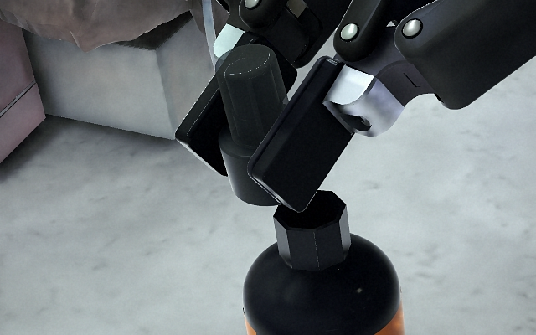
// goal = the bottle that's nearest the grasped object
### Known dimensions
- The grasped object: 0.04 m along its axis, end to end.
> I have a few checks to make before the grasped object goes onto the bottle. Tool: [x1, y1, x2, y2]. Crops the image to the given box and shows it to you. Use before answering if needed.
[130, 0, 420, 290]
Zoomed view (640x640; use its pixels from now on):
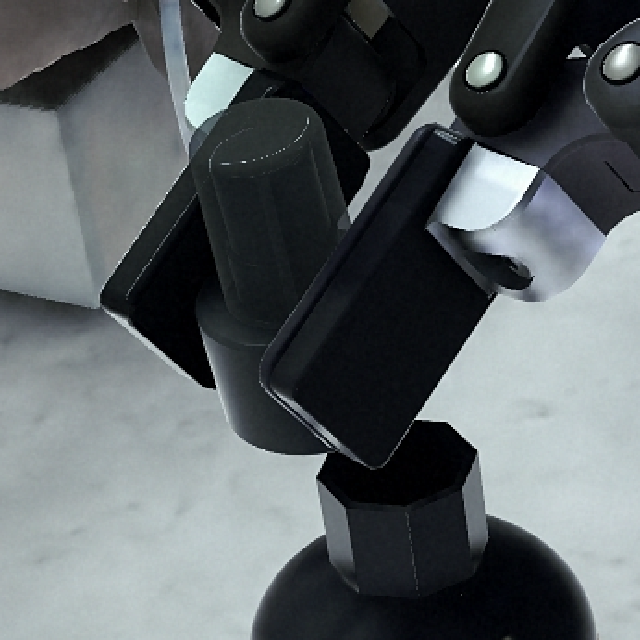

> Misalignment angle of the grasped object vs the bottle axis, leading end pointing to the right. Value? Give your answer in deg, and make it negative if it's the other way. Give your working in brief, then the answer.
Leading end at (323, 393)
30 mm back along its center line: (272, 201)
If it were straight, that would be at (291, 193)
The difference has a component of 20.2 px to the left
At about 8.24 px/mm, that's 20.2 / 8.24 = 2.5 mm
Its upper end leans asin(2.5 / 30) = 5° that way, so its leading end points to the right
So: 5

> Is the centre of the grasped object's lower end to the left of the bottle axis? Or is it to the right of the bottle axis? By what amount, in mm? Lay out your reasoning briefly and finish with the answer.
Leading end at (323, 393), bottle at (396, 463)
Gap along the axis ≈ 8.4 mm
Pushed straight on, it lands at (332, 446)
Its miss has a component of 61.1 px to the left
Scale that way ≈ 7.78 px/mm
Offset = 61.1 / 7.78 = 7.9 mm
So: Left, 7.9 mm

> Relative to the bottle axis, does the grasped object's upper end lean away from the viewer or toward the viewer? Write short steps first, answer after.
Leading end at (323, 393)
30 mm back along its center line: (272, 201)
If it were straight, that would be at (291, 193)
The difference has a component of 4.0 px toward the viewer
At about 4.18 px/mm, that's 4.0 / 4.18 = 1.0 mm
Its upper end leans asin(1.0 / 30) = 2° that way, so its leading end points away from the viewer
So: Toward

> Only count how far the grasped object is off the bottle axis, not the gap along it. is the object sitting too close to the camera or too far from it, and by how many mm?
too far from the camera, 5.8 mm

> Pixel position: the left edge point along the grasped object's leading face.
(224, 415)

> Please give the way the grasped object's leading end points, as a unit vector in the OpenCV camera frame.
[0.21, 0.78, 0.58]
